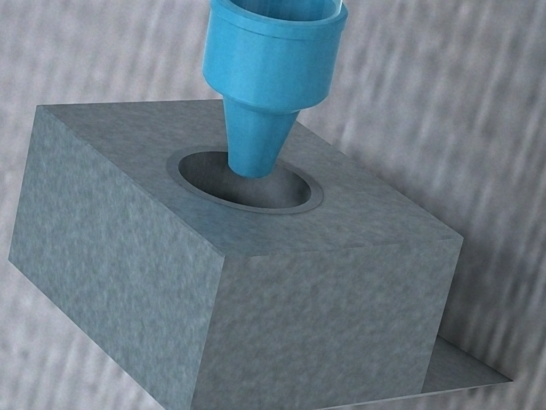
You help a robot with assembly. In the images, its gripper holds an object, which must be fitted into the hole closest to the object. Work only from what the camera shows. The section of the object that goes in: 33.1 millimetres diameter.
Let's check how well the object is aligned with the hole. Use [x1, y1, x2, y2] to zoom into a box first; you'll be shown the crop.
[100, 0, 400, 300]
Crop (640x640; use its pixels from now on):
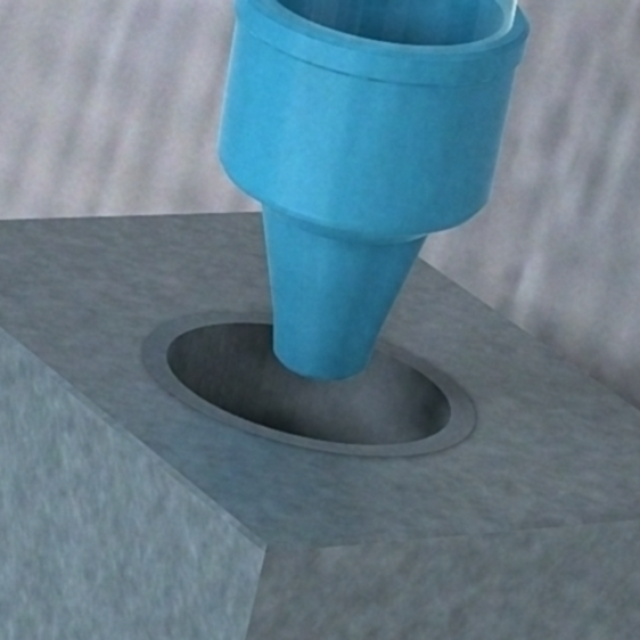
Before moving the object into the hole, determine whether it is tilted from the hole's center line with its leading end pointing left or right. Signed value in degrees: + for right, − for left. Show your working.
Leading end at (319, 363)
30 mm back along its center line: (359, 137)
If it were straight, that would be at (372, 134)
The difference has a component of 11.6 px left
At about 8.41 px/mm, that's 11.6 / 8.41 = 1.4 mm
Its rear end leans asin(1.4 / 30) = 3° that way, so its leading end points right
=> 3
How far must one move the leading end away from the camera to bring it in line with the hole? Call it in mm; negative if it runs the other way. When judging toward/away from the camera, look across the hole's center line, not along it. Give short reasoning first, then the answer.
Leading end at (319, 363), hole at (309, 382)
Gap along the axis ≈ 2.0 mm
Pushed straight in, it lands at (315, 378)
Its miss has a component of 5.5 px away from the camera
Scale that way ≈ 2.98 px/mm
Offset = 5.5 / 2.98 = 1.8 mm
=> -1.8
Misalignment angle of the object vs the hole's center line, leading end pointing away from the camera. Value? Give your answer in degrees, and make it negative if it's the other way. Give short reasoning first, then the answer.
If it were straight, the object would be seen about 69° from end-on
It's seen about 65° from end-on
Its rear end leans 69 - 65 = 4° toward the camera, so its leading end points away from the camera
=> 4
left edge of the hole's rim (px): (167, 349)
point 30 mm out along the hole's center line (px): (362, 153)
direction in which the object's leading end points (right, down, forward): [-0.16, 0.89, 0.43]
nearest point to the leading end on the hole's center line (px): (312, 367)
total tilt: 5°
